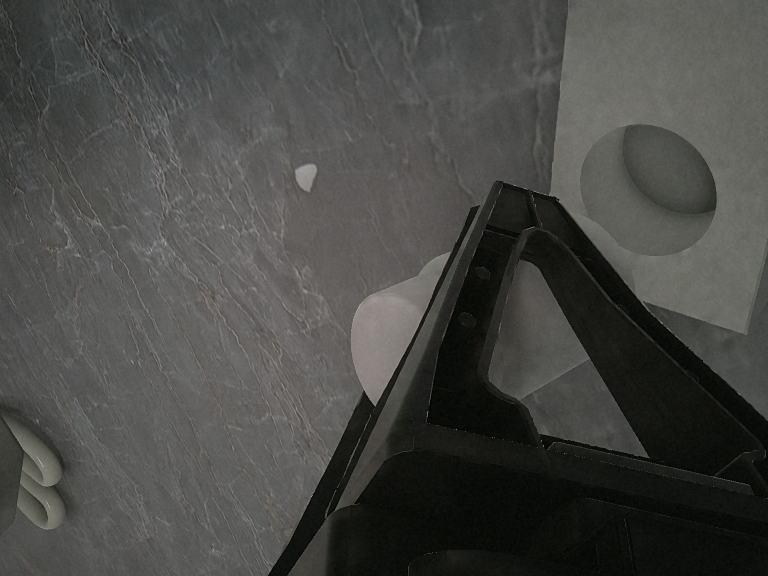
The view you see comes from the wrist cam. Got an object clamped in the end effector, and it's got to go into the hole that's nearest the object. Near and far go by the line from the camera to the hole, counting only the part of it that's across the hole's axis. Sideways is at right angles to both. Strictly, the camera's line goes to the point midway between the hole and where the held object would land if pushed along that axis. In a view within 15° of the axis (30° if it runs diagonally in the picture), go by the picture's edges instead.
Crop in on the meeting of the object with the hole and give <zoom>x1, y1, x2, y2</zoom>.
<zoom>368, 30, 768, 430</zoom>
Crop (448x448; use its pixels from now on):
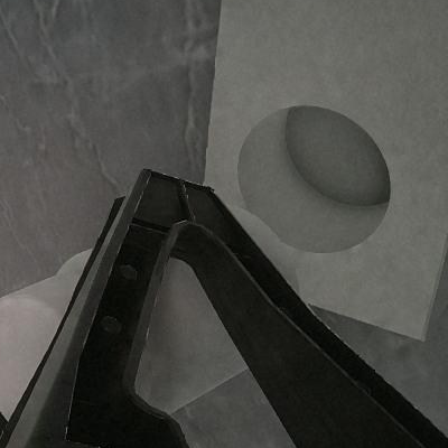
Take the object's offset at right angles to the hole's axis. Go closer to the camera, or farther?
Closer.
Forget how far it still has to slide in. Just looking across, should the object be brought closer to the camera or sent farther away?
closer
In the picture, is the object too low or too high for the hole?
It's too low in the picture.
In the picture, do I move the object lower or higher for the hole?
Move it higher in the picture.
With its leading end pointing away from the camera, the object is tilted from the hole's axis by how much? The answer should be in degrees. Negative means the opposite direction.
-1
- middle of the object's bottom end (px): (233, 279)
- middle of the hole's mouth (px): (310, 181)
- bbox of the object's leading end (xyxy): [171, 203, 303, 353]
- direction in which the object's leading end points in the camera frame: [0.73, -0.29, 0.62]
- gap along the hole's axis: 35.7 mm
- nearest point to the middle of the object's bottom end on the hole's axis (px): (234, 255)
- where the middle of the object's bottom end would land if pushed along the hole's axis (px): (309, 204)
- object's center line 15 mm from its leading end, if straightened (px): (196, 318)
